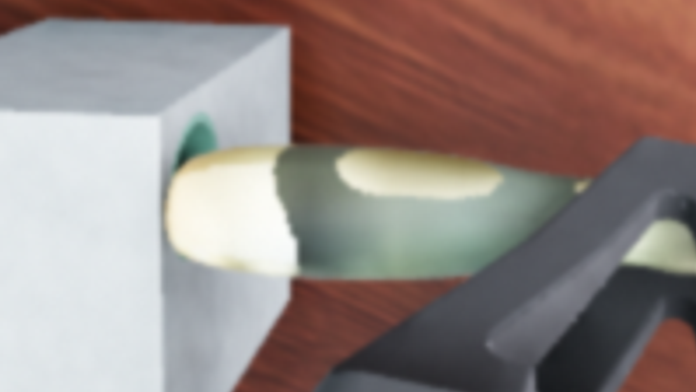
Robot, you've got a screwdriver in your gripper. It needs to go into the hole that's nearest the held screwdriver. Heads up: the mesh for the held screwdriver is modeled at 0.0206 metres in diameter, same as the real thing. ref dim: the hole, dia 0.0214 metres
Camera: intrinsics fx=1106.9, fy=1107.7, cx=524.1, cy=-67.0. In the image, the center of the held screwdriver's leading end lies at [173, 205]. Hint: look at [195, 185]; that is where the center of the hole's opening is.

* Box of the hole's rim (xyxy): [172, 122, 216, 249]
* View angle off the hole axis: 71 deg
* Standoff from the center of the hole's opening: 0.11 cm
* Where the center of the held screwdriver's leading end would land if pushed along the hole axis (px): [166, 205]
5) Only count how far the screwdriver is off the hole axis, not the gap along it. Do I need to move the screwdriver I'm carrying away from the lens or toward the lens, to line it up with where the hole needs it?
I need to move it away from the lens.
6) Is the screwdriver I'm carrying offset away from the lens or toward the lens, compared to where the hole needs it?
It's offset toward the lens.
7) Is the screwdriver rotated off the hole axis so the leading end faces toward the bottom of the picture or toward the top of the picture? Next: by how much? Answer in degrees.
0 deg
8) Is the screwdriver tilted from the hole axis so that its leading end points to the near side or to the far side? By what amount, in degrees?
1 deg to the near side
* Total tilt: 1 deg
